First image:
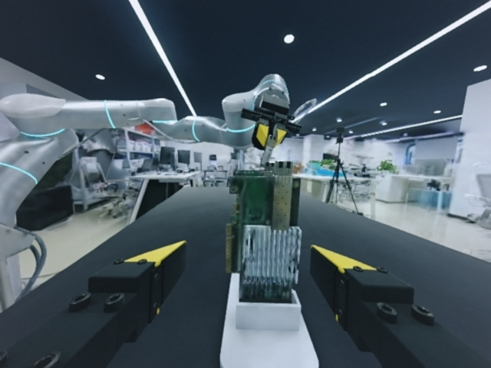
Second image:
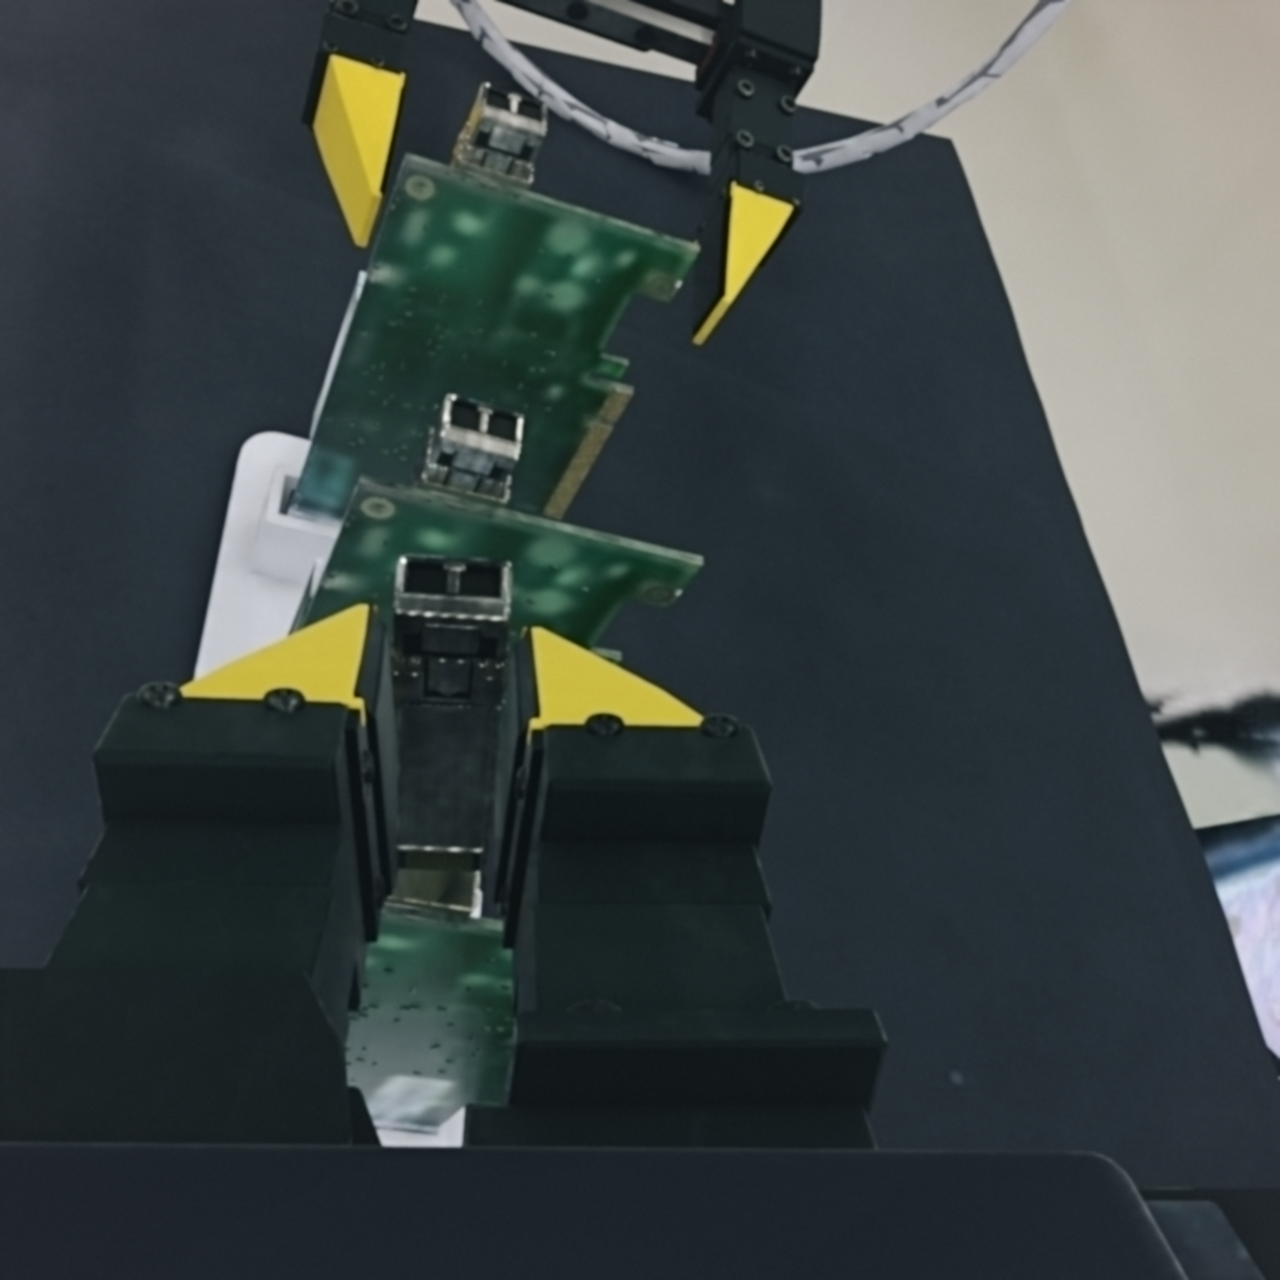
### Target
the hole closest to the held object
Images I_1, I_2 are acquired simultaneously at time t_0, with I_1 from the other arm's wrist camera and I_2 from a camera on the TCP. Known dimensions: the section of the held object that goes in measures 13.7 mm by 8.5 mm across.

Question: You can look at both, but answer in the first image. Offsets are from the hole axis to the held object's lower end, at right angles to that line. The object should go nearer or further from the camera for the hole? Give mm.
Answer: Nearer, 1.5 mm.
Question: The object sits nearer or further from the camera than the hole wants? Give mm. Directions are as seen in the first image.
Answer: Further, 1.5 mm.
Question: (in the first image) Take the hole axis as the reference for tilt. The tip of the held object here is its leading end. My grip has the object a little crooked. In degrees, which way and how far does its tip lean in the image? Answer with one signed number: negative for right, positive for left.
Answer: 16°
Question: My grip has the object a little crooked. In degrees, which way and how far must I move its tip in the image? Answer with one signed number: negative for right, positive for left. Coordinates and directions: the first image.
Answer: -16°
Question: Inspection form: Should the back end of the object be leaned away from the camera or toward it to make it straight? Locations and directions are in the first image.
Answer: The back end should be leaned 13° away from the camera.
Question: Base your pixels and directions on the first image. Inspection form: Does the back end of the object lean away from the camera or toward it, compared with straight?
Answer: The back end leans 13° toward the camera.
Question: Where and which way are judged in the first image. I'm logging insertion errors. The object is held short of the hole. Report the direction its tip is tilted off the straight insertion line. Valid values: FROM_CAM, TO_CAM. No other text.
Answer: FROM_CAM
